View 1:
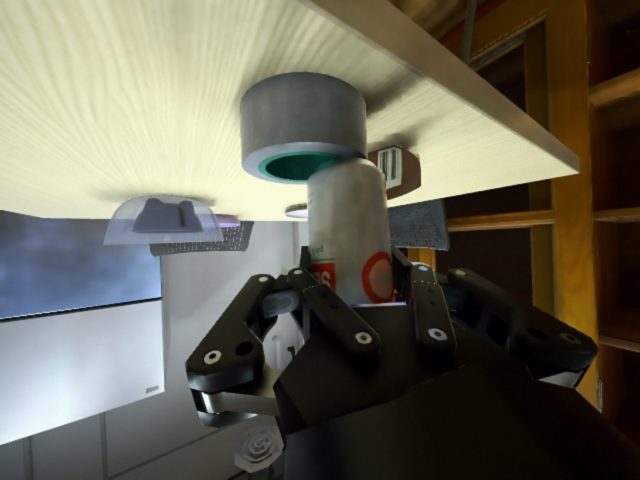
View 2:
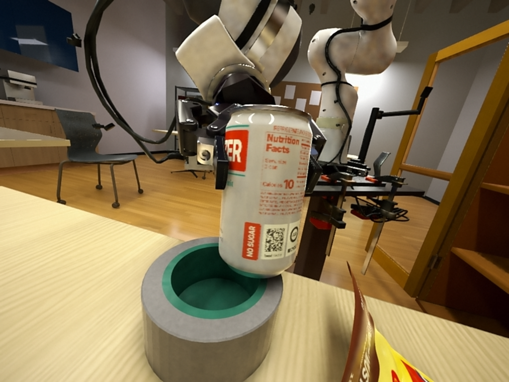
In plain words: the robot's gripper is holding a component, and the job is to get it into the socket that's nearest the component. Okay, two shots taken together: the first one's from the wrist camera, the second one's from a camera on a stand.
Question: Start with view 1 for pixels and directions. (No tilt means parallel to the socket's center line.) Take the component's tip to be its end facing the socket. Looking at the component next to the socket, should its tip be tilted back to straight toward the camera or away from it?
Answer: Its tip should be tilted back toward the camera.
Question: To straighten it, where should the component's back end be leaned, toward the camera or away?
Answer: It should be leaned away from the camera.
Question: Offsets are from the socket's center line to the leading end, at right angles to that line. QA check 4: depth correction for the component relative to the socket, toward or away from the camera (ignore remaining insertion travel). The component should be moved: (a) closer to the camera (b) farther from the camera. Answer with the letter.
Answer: b
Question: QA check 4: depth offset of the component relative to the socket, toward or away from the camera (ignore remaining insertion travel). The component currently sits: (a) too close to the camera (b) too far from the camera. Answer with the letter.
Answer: a
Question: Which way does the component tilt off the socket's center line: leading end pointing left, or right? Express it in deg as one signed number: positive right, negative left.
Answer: 0.1
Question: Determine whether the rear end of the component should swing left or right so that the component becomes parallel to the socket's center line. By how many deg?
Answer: right, 0.1°
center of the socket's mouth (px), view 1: [305, 169]
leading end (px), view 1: [344, 172]
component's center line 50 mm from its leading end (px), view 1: [347, 238]
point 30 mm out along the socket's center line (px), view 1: [307, 208]
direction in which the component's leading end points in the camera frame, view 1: [-0.03, -0.99, 0.13]
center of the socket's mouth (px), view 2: [217, 271]
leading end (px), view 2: [256, 259]
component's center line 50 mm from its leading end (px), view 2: [262, 196]
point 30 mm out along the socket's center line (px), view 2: [221, 234]
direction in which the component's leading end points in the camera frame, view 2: [-0.09, 0.98, 0.17]
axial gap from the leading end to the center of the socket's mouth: 4 mm
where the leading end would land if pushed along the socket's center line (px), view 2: [255, 264]
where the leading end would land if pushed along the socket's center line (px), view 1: [344, 166]
